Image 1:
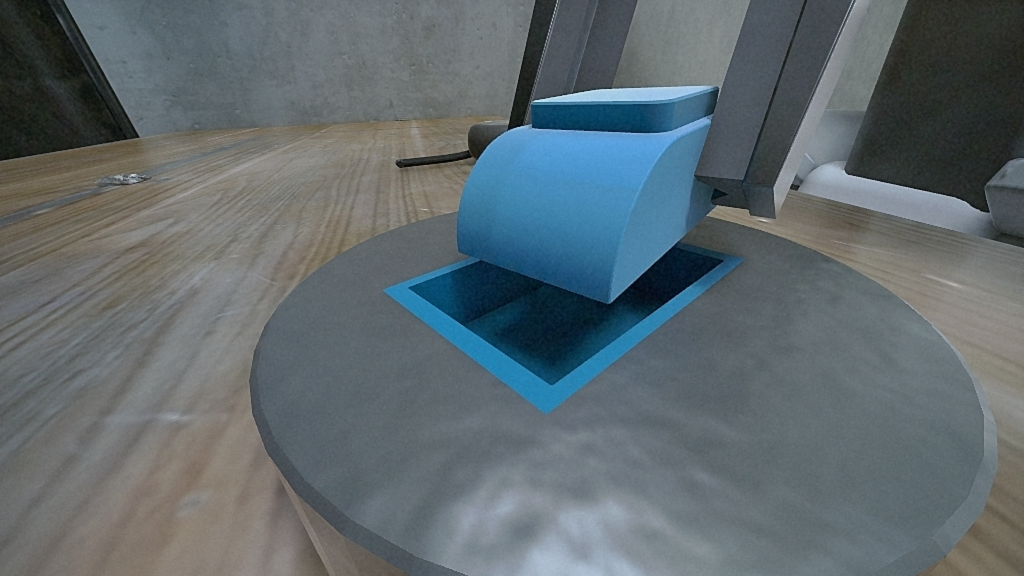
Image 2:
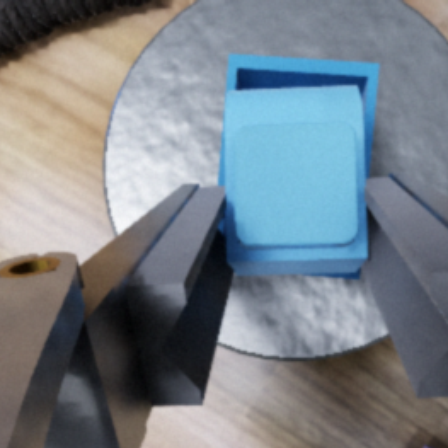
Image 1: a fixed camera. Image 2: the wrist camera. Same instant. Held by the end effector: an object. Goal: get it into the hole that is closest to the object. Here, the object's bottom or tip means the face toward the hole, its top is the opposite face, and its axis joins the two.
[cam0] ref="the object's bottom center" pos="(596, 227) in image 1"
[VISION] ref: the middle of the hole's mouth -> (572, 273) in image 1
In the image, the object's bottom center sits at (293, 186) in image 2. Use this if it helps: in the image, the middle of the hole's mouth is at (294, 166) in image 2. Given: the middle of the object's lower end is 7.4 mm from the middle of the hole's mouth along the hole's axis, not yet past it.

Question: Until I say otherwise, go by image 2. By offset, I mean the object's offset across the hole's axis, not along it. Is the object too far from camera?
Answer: No
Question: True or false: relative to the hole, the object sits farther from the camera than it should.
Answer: False
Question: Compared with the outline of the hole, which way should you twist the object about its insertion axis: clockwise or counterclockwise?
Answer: Twist it clockwise.
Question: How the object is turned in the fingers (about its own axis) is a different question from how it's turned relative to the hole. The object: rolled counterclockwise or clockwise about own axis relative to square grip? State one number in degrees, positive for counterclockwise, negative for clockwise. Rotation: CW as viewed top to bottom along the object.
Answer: -1
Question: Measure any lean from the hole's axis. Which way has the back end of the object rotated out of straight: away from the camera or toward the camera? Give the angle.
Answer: Away from the camera, 3°
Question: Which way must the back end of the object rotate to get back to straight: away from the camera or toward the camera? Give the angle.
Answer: Toward the camera, 3°
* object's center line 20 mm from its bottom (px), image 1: (601, 121)
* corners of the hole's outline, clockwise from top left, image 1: (407, 287), (582, 222), (724, 260), (551, 386)
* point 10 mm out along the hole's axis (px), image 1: (575, 225)
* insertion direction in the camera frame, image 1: [0.03, 0.88, 0.47]
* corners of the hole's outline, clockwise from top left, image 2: (237, 67), (368, 76), (351, 265), (220, 254)
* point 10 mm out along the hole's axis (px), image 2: (294, 153)
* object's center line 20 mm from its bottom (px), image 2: (294, 153)
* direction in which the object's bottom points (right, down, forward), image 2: [0.04, 0.05, 1.00]
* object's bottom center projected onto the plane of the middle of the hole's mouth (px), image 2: (293, 193)
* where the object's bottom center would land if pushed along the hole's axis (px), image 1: (594, 261)
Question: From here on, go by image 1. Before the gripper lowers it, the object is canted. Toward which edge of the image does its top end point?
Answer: Left
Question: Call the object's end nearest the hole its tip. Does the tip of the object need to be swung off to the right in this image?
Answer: No.
